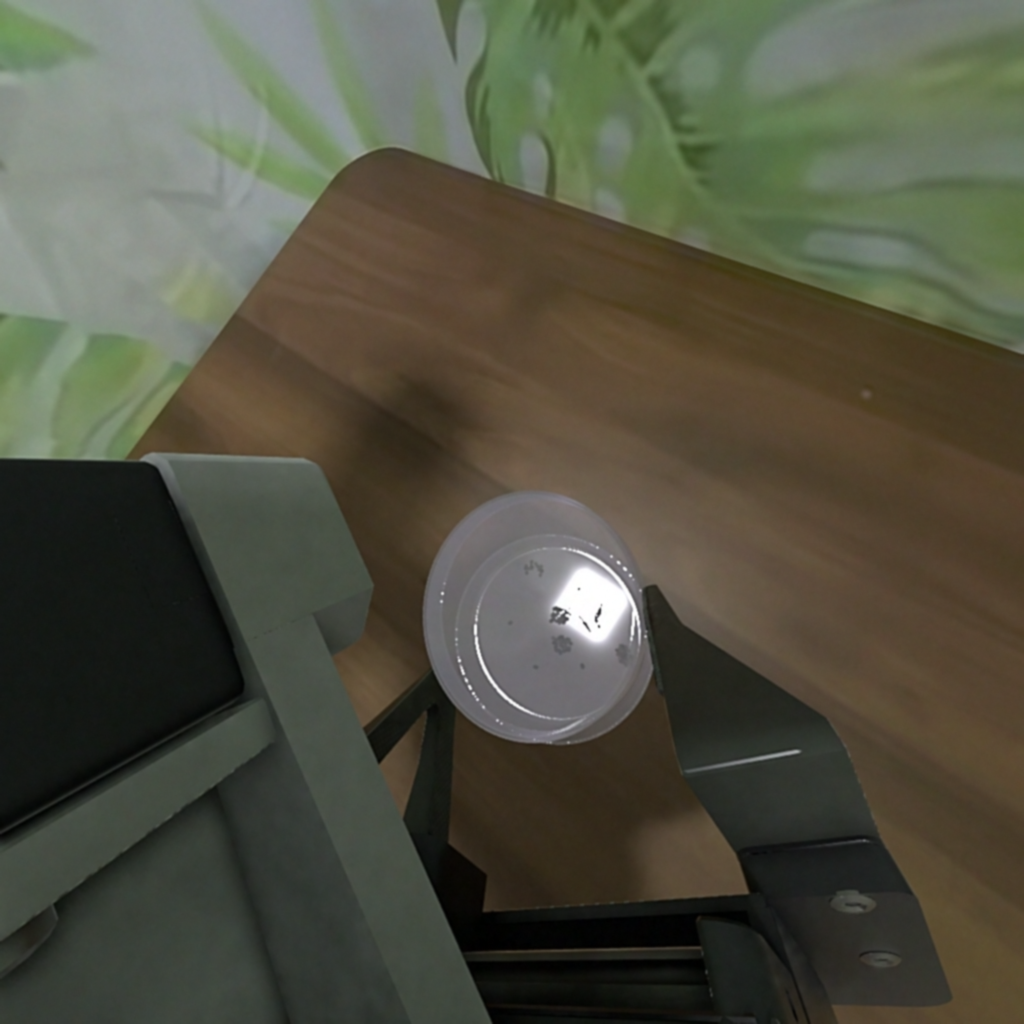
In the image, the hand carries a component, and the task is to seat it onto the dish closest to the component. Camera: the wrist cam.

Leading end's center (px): (530, 606)
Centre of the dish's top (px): (549, 633)
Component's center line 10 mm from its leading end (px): (518, 606)
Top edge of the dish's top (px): (547, 533)
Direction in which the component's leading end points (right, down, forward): [0.47, 0.23, 0.85]
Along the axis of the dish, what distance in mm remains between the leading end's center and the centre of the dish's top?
Unclear when looking along the axis: probably 3 to 21 mm. A side view would help.
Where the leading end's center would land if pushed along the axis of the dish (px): (536, 605)
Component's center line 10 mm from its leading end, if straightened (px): (525, 607)
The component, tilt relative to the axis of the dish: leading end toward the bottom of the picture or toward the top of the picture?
Down
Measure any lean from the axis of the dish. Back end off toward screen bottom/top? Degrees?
Toward screen top, 3°
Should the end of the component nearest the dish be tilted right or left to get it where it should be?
left
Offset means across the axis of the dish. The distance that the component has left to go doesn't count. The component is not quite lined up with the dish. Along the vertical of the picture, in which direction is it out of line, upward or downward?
Upward
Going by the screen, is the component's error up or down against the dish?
The error is up on the screen.
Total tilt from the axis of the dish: 16°
